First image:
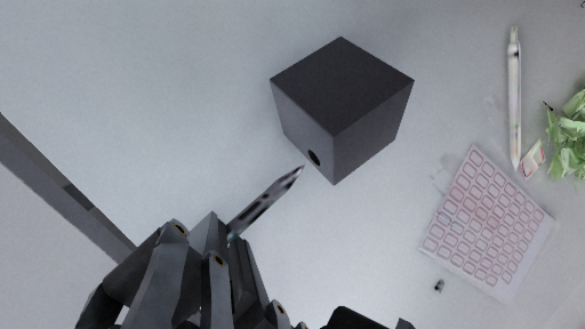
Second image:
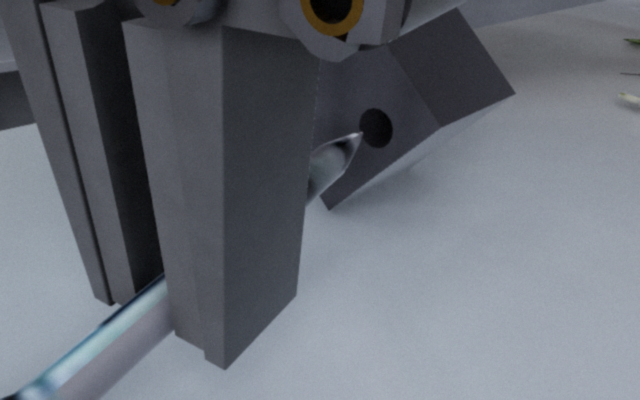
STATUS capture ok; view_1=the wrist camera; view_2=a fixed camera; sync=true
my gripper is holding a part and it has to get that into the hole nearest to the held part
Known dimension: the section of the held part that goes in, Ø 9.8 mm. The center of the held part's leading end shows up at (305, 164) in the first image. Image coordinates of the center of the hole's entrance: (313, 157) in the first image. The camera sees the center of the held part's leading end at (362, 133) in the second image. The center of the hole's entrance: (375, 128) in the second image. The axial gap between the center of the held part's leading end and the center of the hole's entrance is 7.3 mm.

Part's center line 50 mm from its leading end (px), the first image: (244, 218)
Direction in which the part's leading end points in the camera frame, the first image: [0.75, -0.67, 0.03]
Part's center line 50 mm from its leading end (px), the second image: (260, 220)
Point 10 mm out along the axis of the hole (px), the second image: (355, 136)
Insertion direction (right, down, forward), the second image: [0.65, -0.32, 0.69]
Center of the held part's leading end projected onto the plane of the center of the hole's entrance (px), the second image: (376, 127)
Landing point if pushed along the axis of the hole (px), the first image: (314, 158)

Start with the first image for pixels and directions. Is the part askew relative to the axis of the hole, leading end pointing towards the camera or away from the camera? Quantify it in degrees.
Towards, 11°

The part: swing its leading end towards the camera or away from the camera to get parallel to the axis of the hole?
Away

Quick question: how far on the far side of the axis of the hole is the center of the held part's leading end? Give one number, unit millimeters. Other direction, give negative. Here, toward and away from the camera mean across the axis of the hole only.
-0.2

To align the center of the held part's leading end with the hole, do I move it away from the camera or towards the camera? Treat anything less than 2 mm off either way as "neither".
neither
